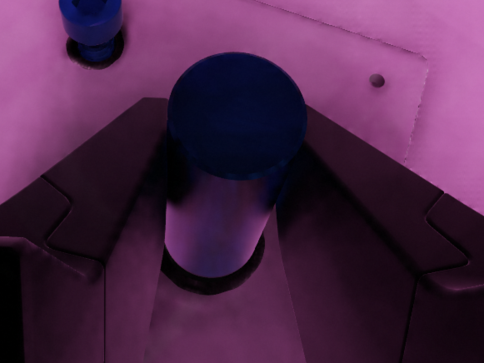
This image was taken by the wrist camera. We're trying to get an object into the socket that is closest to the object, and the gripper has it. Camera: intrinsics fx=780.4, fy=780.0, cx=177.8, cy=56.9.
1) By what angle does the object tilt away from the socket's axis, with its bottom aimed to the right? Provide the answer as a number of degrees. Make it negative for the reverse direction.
0

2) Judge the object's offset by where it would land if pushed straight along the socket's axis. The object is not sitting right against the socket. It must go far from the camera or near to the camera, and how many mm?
Far from the camera, by 4.6 mm.
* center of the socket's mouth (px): (207, 238)
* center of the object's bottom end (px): (210, 230)
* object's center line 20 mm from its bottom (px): (218, 193)
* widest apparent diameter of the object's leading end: 95 px
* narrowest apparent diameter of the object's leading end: 92 px
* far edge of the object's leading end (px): (219, 186)
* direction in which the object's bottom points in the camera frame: [-0.03, 0.47, 0.88]
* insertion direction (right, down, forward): [-0.02, 0.48, 0.88]
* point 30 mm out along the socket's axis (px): (218, 187)
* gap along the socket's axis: 21.1 mm
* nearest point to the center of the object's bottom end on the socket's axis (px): (214, 204)
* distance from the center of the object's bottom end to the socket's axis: 4.7 mm
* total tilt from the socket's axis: 1°
